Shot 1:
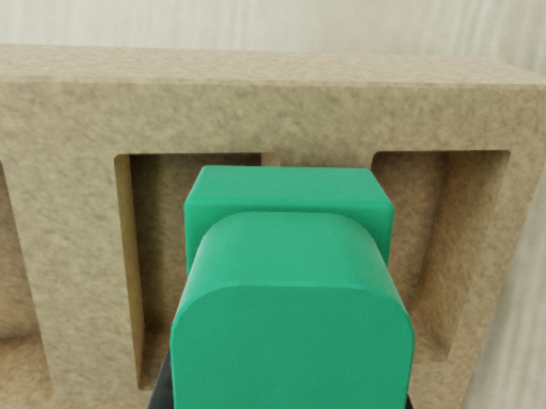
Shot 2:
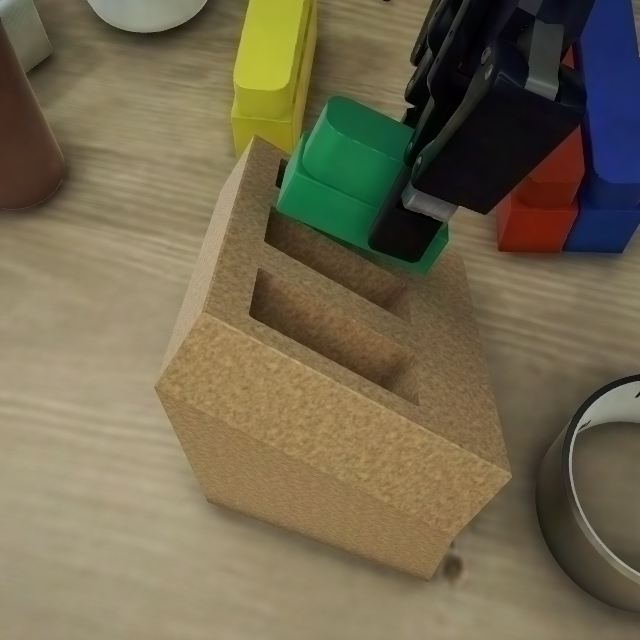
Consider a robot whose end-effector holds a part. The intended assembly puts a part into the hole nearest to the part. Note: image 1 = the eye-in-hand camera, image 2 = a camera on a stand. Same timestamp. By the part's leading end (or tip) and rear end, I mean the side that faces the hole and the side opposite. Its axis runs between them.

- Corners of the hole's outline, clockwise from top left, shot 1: (112, 154), (281, 152), (265, 378), (138, 391)
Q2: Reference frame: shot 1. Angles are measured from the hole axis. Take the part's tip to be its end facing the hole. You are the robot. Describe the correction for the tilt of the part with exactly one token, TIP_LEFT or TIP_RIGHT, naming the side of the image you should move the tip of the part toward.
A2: TIP_LEFT
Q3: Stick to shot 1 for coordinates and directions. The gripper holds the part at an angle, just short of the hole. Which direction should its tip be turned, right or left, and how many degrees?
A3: Left, 9 degrees
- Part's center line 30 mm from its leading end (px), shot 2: (390, 160)
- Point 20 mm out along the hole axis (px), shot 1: (205, 350)
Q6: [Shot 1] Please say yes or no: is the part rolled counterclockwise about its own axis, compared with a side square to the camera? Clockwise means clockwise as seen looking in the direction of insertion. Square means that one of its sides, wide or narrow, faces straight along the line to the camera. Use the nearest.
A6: No
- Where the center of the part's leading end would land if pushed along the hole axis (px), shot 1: (272, 277)
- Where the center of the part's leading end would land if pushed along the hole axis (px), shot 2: (338, 243)
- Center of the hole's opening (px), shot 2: (340, 263)
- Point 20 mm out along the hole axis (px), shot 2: (368, 223)
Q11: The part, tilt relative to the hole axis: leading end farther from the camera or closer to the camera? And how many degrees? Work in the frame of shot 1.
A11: Farther, 8 degrees
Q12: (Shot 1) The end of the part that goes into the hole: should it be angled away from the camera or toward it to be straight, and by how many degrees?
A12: Toward the camera, 8°
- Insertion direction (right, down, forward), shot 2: [-0.52, 0.72, 0.45]
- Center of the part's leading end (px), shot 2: (354, 220)
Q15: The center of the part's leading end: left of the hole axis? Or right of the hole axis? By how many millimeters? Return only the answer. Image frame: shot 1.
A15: Right, 16.0 mm
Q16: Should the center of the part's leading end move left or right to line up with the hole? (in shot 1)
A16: Left
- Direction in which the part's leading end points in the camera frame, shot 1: [0.01, -0.36, 0.93]
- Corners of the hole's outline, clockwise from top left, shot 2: (271, 205), (407, 283), (411, 324), (263, 241)
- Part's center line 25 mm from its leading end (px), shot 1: (283, 402)
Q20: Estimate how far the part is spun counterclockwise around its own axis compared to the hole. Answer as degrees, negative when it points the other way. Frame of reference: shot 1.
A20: 2
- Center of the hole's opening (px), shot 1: (201, 285)
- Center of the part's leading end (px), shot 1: (281, 311)
